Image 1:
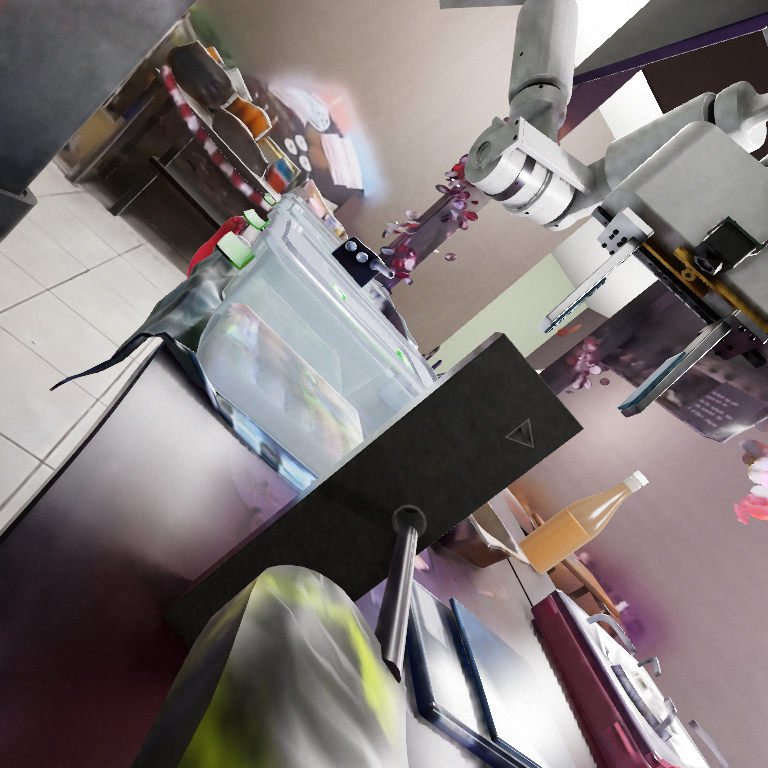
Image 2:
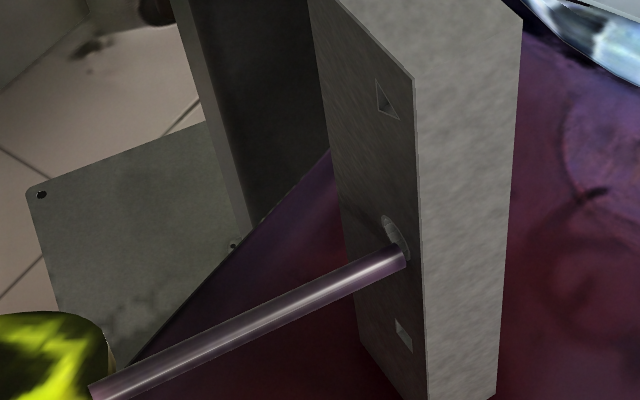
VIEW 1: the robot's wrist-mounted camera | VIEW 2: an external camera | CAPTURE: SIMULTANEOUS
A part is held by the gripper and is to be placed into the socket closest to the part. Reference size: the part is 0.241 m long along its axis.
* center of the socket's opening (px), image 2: x=395, y=237
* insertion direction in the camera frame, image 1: [0.11, -0.13, 0.99]
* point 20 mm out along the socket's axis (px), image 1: x=406, y=544
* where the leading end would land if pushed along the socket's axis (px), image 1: x=407, y=533
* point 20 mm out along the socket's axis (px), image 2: x=335, y=272
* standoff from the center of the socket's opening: 1 mm
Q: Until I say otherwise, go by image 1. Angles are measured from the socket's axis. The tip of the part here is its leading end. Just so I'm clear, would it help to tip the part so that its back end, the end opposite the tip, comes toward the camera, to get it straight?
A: No
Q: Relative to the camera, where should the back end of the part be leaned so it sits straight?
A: Away from the camera
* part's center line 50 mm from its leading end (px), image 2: x=241, y=335
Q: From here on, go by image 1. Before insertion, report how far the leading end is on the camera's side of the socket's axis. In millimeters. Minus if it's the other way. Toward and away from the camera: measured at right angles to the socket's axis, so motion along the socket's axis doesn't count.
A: -5
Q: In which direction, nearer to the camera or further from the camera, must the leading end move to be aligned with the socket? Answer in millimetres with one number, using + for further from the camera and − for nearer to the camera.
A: -5
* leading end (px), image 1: x=407, y=534
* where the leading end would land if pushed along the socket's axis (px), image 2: x=402, y=252
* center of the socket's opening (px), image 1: x=409, y=522
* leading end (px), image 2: x=399, y=254
